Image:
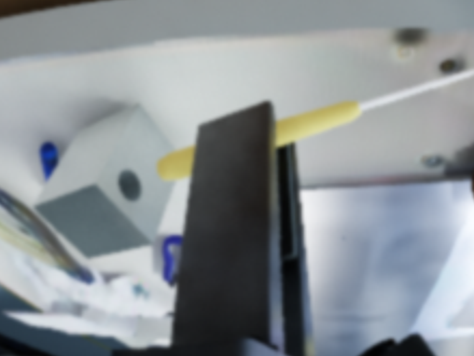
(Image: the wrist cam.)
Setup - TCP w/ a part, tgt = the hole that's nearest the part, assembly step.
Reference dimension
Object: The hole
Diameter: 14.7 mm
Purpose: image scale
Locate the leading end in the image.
[159, 170]

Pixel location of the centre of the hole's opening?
[130, 185]

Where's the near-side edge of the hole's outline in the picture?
[119, 189]

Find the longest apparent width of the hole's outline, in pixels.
33

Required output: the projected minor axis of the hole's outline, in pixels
21

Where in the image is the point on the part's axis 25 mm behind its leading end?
[211, 154]

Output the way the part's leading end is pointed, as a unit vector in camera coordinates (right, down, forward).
[-0.90, 0.28, 0.32]

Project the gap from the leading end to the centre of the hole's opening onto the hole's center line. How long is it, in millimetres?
20.1 mm

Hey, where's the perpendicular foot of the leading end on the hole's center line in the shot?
[164, 173]

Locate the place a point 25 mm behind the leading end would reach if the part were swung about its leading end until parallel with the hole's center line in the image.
[209, 153]

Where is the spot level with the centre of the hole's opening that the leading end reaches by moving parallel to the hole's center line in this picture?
[124, 182]

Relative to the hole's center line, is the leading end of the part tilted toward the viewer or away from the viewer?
Toward

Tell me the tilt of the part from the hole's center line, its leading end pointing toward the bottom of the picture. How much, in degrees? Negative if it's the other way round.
-1
